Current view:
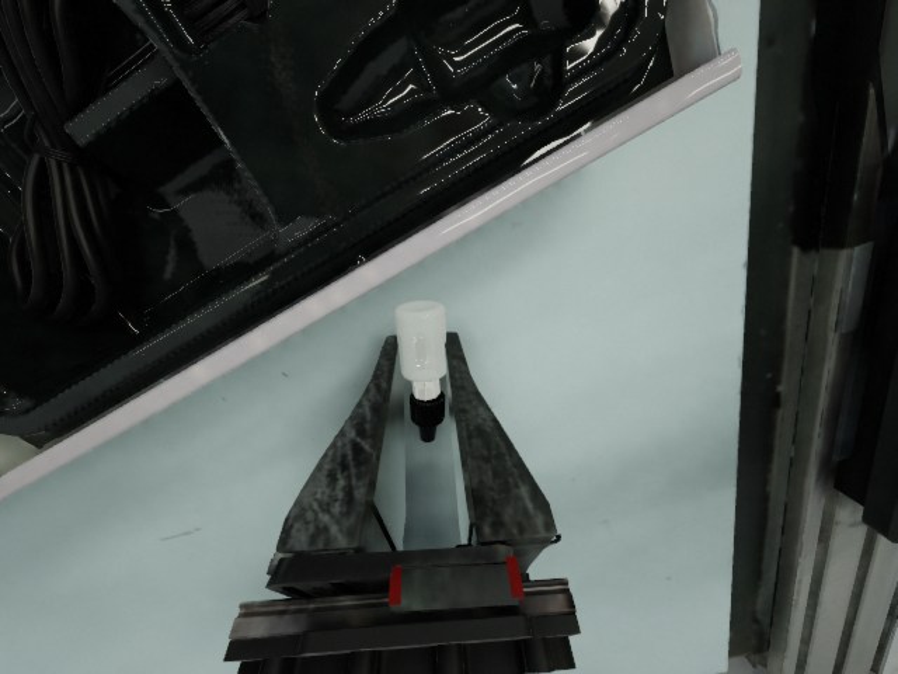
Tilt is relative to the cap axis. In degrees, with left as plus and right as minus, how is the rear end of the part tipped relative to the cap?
+4°
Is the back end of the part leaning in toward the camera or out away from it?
toward
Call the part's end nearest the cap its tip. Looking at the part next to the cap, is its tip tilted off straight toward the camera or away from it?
Its tip is tilted off away from the camera.
